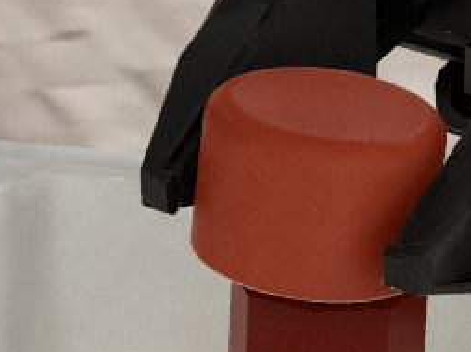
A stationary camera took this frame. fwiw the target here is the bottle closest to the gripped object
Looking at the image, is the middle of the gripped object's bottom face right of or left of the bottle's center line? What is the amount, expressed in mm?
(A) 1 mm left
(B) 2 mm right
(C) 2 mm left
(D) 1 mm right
C

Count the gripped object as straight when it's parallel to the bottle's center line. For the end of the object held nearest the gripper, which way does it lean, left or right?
right

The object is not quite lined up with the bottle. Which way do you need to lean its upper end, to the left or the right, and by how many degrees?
To the left, 4°

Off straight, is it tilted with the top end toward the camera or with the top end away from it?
Top toward

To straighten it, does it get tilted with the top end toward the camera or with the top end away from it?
Top away

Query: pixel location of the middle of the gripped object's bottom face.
(309, 253)

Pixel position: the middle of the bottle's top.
(327, 278)

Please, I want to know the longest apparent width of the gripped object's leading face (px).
241 px

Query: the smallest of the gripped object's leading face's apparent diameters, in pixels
92 px

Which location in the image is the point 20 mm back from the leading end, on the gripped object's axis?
(328, 106)

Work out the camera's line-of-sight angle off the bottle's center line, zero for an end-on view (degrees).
70°

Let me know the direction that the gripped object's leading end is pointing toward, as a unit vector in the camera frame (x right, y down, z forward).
[-0.10, 0.91, 0.41]

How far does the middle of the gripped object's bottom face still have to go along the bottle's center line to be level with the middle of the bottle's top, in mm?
3 mm

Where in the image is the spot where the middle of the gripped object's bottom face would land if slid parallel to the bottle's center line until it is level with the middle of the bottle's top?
(308, 278)

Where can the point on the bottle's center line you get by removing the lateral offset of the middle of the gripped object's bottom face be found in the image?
(329, 253)

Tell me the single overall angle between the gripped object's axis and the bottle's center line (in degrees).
5°
